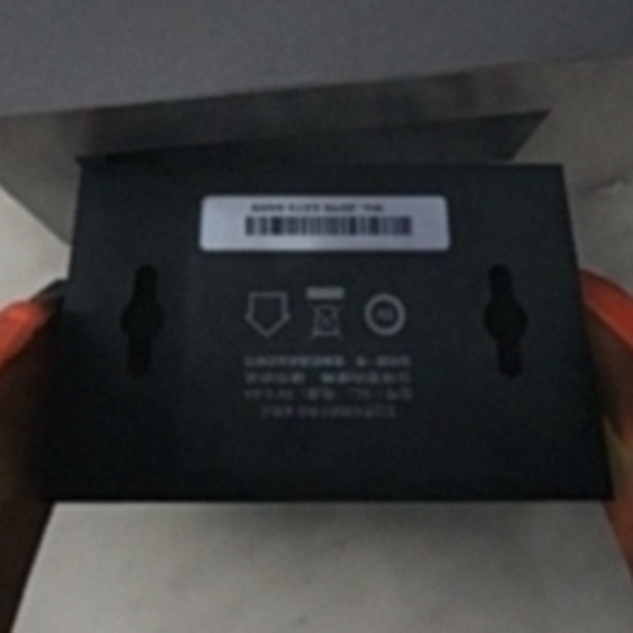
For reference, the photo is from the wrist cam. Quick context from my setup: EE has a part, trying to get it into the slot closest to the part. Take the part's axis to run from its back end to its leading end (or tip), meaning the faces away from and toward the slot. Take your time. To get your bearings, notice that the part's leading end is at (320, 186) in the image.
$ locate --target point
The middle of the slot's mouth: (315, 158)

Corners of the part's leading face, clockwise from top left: (81, 163), (562, 163), (521, 206), (114, 206)
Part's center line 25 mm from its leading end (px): (322, 323)
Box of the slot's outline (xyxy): [72, 109, 552, 202]
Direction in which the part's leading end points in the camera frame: [0.00, -0.93, 0.38]
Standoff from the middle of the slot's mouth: 5 mm
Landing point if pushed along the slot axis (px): (317, 161)
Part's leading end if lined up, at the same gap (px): (319, 183)
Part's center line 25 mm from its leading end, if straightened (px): (339, 322)

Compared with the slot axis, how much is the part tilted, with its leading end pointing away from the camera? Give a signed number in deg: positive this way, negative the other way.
1

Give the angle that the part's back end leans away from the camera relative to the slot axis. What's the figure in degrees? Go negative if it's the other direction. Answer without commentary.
-1

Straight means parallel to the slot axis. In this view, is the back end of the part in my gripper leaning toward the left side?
Yes

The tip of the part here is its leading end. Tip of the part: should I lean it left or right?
Left.

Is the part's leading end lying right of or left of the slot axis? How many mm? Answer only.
0 mm

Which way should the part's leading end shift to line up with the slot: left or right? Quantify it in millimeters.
0 mm

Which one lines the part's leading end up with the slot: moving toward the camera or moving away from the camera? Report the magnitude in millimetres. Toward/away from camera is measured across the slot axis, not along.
2 mm toward

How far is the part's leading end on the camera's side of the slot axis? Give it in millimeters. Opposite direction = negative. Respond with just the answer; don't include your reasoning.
-2
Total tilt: 7°
